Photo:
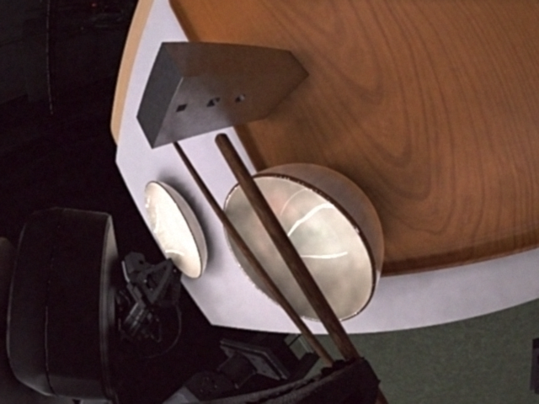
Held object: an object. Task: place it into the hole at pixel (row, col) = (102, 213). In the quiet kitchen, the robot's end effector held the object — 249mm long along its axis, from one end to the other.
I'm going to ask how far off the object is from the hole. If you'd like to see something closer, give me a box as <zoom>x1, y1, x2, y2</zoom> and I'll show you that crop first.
<zoom>140, 80, 250, 190</zoom>
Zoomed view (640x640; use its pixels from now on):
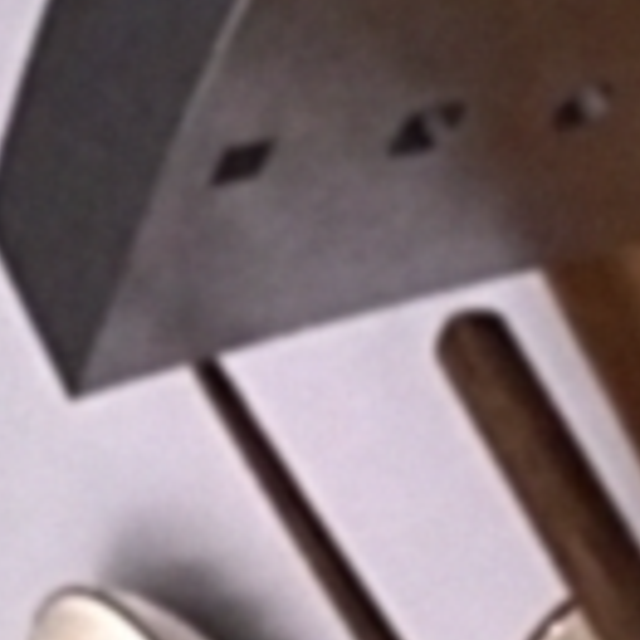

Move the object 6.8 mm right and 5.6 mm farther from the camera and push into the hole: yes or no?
No. Tilt the object's rear end 16.0° farther from the camera, pivoting on its leading end. Then make that move, and guide it straight in.

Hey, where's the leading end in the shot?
(465, 329)

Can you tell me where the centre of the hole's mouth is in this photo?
(426, 130)

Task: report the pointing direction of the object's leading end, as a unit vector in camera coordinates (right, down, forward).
[-0.50, -0.82, 0.29]

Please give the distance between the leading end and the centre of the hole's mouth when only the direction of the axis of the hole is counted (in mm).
21.7 mm

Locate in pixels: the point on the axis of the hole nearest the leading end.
(540, 306)

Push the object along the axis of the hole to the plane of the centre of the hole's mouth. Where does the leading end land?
(350, 146)
